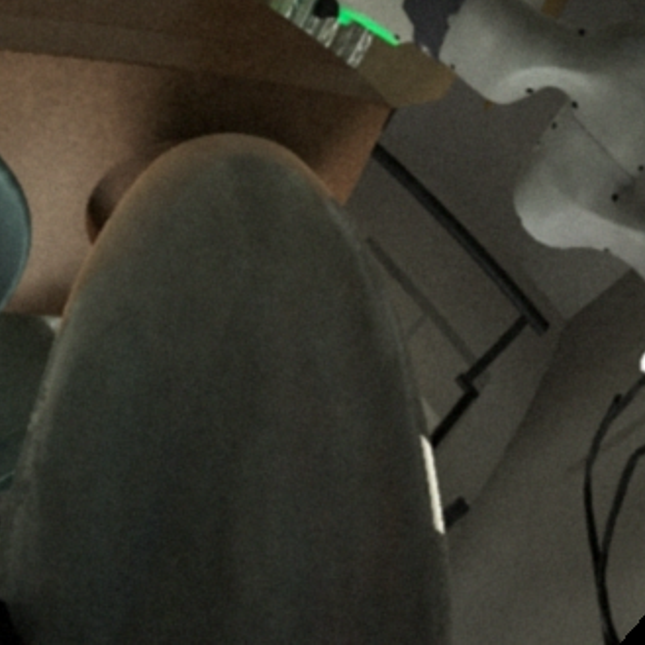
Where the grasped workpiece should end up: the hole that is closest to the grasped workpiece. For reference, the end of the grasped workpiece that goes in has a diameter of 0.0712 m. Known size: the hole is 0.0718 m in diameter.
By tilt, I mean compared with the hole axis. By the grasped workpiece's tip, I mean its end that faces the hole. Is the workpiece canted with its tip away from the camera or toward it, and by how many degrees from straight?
Tip toward the camera, 2°

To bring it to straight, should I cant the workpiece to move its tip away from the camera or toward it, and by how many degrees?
Tip away from the camera, 2°

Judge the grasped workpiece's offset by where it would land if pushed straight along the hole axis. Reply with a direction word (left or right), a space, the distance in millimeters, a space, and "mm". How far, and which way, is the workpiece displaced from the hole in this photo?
right 17 mm

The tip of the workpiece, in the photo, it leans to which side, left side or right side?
right

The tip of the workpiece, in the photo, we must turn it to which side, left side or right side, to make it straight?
left

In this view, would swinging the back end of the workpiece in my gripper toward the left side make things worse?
Yes

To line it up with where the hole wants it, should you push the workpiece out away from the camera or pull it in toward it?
Push out
